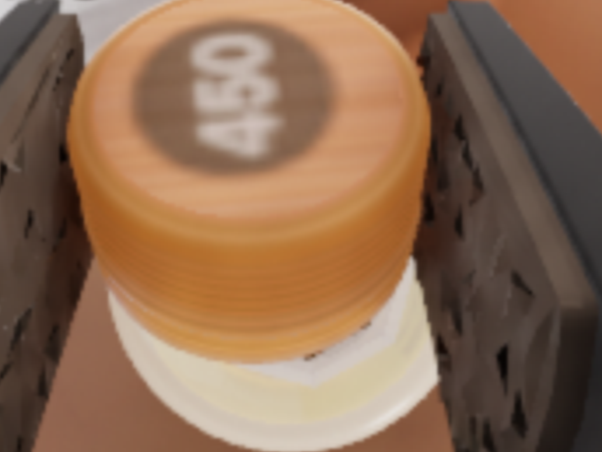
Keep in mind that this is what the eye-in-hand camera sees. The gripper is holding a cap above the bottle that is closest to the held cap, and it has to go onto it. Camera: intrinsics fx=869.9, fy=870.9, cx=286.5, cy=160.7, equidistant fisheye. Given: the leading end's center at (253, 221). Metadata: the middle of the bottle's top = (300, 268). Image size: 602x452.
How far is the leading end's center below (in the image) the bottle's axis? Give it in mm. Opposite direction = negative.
-4.7
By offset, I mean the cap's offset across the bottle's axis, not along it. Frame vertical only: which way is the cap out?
Toward the top
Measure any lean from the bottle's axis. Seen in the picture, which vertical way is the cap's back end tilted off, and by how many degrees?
Up, 32°
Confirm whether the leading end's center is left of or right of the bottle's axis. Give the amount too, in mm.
left, 5.0 mm
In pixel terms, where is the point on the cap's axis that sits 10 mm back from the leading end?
(250, 158)
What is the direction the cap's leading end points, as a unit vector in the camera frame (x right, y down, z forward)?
[0.00, 0.63, 0.78]
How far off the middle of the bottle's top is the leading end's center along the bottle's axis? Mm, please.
Unclear when looking along the axis: probably 8 to 19 mm. A look from the side would settle it.
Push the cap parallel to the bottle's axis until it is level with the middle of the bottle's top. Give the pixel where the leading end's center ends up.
(255, 226)
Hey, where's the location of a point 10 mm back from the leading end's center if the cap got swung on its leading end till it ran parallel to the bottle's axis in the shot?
(250, 215)
